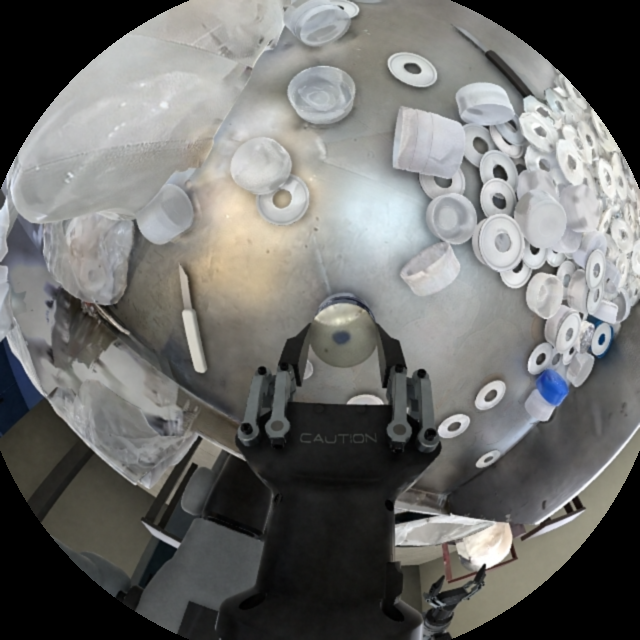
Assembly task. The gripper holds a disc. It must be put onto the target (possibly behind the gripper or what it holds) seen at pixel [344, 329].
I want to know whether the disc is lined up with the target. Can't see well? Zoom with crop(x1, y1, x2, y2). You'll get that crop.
crop(260, 250, 410, 400)
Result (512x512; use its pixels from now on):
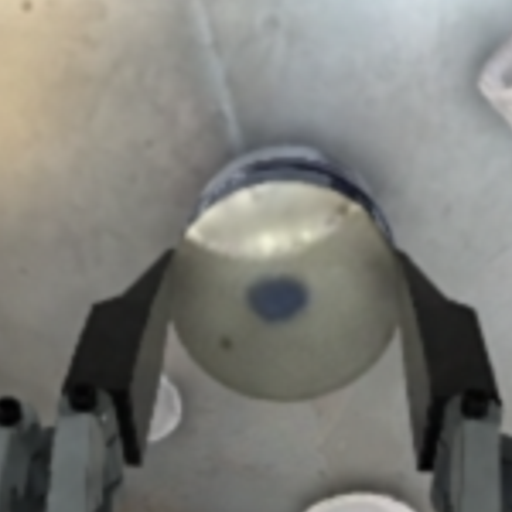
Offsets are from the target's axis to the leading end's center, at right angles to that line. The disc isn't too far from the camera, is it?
No, it isn't.
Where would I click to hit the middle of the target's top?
(286, 271)
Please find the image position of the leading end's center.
(285, 295)
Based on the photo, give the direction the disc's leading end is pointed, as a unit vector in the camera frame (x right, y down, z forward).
[0.11, -0.31, 0.95]
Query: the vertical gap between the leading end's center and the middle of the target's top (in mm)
28 mm
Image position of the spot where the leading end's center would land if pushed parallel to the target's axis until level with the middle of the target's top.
(286, 251)
